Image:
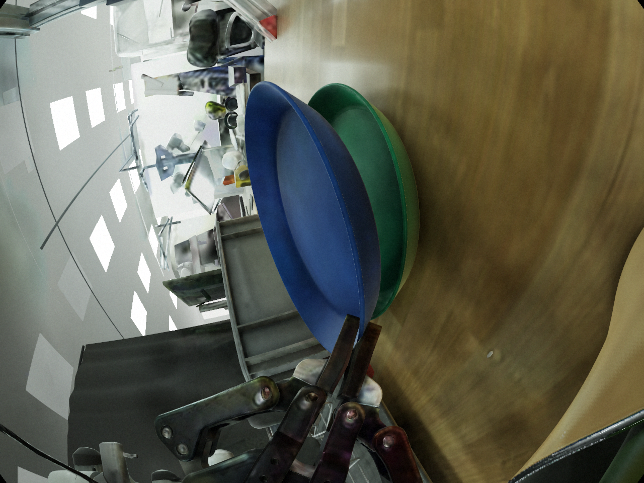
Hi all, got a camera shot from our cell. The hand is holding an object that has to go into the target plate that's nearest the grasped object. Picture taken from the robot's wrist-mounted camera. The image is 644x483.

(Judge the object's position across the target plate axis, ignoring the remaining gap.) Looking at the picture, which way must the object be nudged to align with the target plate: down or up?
Up
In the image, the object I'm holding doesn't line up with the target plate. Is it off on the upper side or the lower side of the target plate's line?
lower
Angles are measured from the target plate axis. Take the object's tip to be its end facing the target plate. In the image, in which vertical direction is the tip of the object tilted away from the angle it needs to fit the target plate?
Up
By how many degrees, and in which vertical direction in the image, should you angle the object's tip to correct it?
7° down
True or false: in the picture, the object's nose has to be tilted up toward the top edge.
False
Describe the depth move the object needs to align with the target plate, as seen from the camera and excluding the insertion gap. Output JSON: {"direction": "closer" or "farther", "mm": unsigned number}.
{"direction": "farther", "mm": 20.5}
